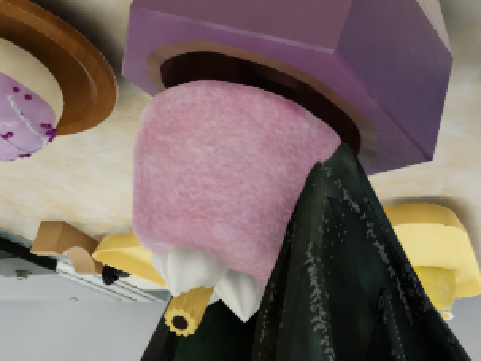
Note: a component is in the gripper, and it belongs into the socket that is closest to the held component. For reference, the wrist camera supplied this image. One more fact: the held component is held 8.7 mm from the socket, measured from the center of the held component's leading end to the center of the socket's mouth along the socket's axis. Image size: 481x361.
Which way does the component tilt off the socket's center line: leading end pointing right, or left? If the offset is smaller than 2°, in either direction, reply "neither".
Left
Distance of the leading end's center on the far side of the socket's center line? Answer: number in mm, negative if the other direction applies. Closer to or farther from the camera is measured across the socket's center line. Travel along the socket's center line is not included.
-3.2
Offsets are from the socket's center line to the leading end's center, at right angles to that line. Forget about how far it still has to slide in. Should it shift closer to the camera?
No
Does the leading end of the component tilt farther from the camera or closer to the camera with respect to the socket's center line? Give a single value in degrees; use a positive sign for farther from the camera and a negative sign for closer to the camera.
9
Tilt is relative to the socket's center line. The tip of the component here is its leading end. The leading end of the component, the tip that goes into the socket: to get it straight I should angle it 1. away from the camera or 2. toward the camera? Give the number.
2
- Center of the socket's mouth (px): [257, 113]
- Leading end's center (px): [246, 137]
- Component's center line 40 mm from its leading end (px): [200, 299]
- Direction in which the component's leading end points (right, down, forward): [0.23, -0.78, 0.57]
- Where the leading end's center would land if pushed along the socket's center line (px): [258, 109]
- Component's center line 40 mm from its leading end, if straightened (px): [182, 294]
